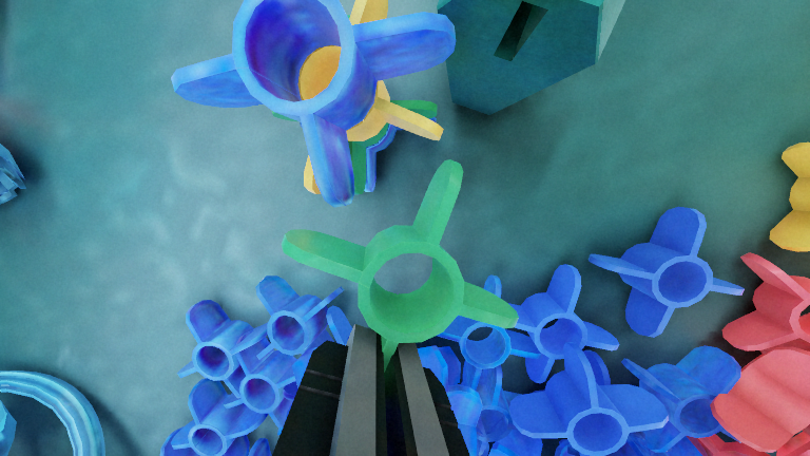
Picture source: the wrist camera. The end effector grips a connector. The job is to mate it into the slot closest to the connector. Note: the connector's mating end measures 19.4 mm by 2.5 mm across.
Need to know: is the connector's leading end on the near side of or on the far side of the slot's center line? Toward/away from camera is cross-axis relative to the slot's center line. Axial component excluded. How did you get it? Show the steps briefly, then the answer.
Leading end at (452,162), slot at (515,36)
Gap along the axis ≈ 27.9 mm
Pushed straight in, it lands at (502,26)
Its miss has a component of 6.2 px to the near side
Scale that way ≈ 2.83 px/mm
Offset = 6.2 / 2.83 = 2.2 mm
Answer: Near side
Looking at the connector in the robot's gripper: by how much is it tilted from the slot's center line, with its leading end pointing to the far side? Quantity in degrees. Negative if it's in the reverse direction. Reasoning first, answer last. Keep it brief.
If it were straight, the connector would be seen about 86° from end-on
It's seen about 81° from end-on
Its tail end leans 86 - 81 = 5° to the near side, so its leading end points to the far side
Answer: 5
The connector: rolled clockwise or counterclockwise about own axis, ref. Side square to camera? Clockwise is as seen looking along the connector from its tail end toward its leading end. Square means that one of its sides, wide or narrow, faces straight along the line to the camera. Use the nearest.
Clockwise
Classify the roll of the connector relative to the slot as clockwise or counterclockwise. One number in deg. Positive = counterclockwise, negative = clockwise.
-11
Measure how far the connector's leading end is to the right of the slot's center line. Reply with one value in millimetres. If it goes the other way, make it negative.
-3.2
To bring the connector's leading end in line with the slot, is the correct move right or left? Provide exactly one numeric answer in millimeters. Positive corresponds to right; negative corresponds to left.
3.2
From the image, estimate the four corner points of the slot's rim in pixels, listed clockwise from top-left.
(522,0), (548,9), (511,61), (493,55)
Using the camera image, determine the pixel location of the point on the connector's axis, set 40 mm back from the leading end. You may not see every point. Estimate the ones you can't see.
(388,321)
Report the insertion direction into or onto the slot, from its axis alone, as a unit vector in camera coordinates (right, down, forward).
[0.33, -0.92, -0.21]
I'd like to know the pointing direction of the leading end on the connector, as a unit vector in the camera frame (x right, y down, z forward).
[0.36, -0.92, -0.12]
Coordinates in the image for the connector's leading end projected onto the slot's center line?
(465,167)
